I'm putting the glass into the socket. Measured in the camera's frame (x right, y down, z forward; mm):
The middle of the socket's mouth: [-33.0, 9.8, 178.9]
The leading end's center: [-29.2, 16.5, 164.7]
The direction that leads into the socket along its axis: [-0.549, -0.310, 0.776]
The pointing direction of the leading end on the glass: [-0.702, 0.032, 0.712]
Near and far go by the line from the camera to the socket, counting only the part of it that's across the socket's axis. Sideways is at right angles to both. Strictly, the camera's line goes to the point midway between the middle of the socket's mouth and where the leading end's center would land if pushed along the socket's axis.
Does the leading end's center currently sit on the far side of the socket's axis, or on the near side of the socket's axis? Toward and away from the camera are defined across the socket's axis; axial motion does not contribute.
Near side

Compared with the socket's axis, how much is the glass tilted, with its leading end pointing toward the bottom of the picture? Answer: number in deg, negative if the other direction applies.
+21

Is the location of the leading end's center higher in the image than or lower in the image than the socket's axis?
Lower
